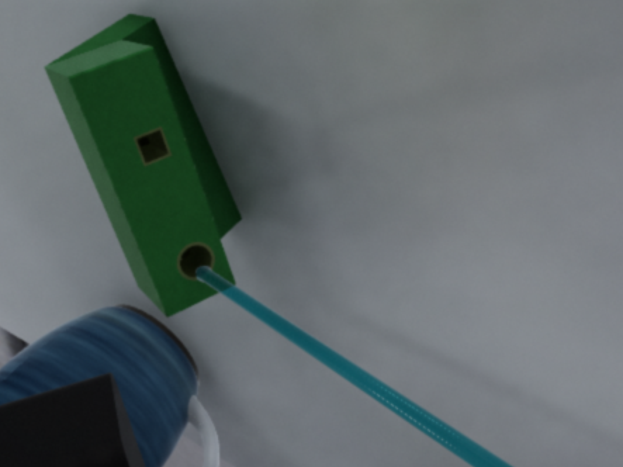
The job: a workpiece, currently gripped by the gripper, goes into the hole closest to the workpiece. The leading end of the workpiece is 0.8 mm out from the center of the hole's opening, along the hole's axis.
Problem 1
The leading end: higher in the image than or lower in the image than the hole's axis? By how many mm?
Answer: 3.1 mm lower
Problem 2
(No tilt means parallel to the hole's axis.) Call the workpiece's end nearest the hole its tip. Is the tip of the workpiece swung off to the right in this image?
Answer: No.
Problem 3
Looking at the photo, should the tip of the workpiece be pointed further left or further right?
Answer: It should be pointed further right.
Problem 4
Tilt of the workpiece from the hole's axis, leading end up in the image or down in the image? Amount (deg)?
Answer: 0.7° down
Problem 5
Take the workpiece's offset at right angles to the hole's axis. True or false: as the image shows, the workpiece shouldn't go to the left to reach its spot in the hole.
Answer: False
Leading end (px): (200, 271)
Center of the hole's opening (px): (196, 261)
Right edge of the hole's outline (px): (211, 258)
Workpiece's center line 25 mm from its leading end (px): (238, 296)
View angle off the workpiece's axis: 29.1°
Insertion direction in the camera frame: [-0.49, -0.36, 0.80]
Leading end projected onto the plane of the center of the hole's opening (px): (199, 270)
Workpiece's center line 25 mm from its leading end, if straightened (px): (233, 298)
